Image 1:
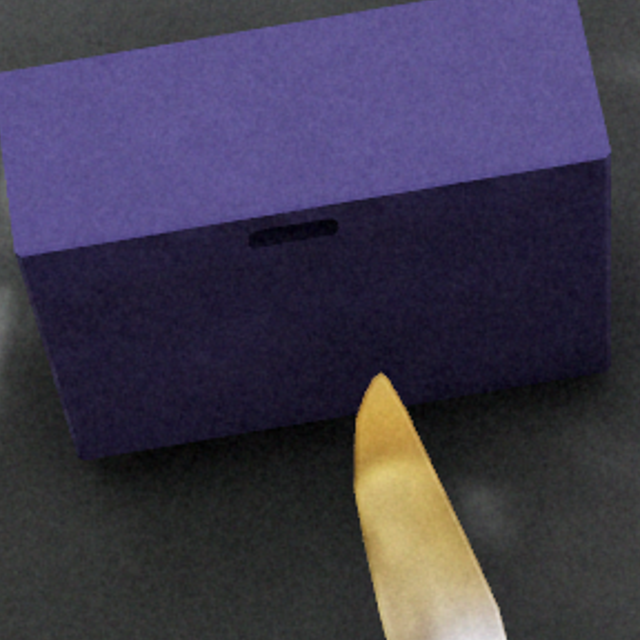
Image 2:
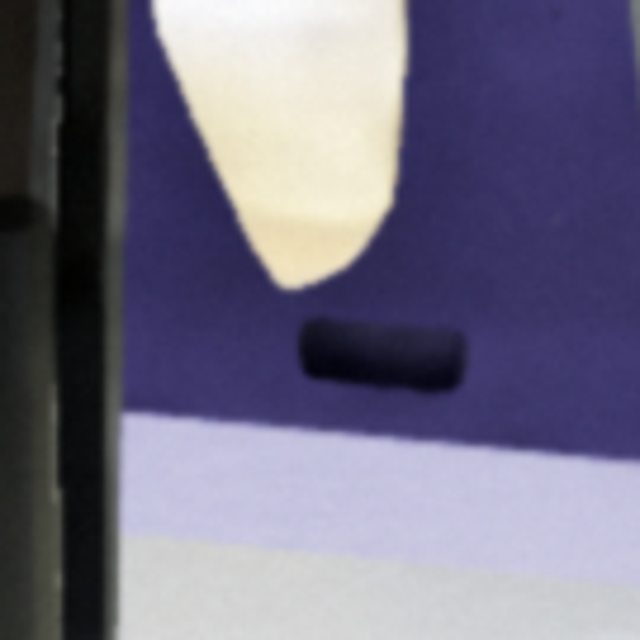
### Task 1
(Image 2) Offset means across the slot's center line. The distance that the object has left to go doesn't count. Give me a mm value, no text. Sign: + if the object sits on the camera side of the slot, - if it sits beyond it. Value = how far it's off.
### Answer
4.3
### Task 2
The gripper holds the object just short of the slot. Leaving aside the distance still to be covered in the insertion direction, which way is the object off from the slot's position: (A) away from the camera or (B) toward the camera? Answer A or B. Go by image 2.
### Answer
B
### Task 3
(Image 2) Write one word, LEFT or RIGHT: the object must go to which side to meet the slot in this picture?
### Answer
RIGHT
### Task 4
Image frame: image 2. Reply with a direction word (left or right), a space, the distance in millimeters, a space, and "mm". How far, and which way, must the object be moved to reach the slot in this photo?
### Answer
right 5.5 mm
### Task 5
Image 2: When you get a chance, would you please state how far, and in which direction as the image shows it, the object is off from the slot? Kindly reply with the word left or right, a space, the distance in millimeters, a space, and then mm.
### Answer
left 5.5 mm
